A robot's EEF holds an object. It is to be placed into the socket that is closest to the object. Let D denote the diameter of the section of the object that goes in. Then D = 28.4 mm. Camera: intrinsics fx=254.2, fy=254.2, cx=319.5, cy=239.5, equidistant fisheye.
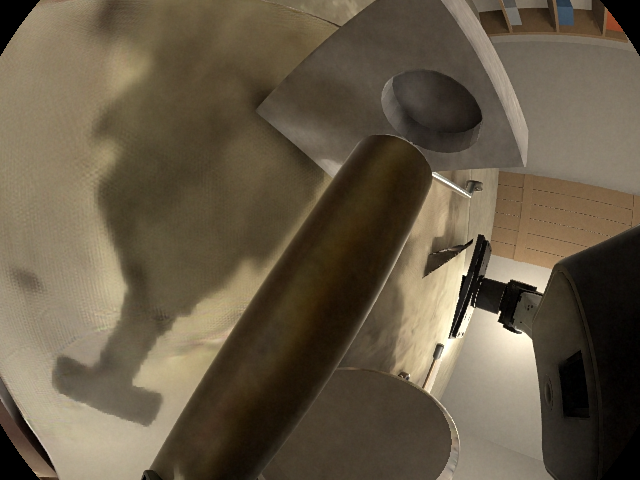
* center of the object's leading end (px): x=395, y=162
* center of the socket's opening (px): x=430, y=115
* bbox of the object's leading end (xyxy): [360, 131, 432, 189]
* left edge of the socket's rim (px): x=381, y=92
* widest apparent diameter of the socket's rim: 108 px
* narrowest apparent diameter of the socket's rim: 76 px
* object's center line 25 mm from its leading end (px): x=363, y=219
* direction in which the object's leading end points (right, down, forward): [0.52, -0.81, 0.29]
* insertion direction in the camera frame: [0.49, -0.85, 0.19]
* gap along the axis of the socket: 10 mm
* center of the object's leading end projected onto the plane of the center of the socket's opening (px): x=405, y=142

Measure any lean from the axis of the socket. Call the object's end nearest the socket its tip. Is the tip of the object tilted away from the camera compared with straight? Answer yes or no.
yes

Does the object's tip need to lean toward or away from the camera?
It needs to lean toward the camera.

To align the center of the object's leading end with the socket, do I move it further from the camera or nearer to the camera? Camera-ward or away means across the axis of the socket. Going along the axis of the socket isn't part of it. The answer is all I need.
nearer

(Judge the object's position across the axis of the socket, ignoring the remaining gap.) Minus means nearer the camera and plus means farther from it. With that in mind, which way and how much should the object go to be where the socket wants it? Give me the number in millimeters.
-18 mm
